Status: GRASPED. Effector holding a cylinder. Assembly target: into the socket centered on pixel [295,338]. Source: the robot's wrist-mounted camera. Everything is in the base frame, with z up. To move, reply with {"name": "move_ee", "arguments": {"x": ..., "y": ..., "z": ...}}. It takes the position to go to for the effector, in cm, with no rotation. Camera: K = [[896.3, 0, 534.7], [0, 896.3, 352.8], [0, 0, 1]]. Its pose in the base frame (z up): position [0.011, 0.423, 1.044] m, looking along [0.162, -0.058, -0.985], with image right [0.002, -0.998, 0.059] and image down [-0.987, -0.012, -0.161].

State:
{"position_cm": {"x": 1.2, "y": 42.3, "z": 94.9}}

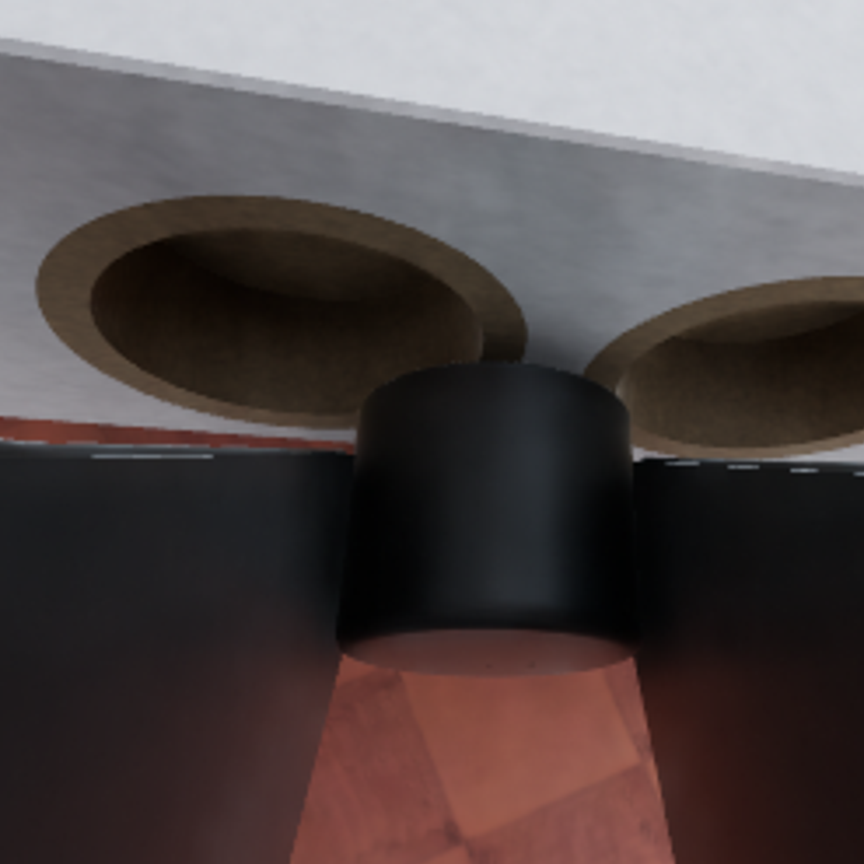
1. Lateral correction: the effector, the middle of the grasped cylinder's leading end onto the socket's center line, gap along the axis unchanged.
{"name": "move_ee", "arguments": {"x": 1.7, "y": 44.2, "z": 96.3}}
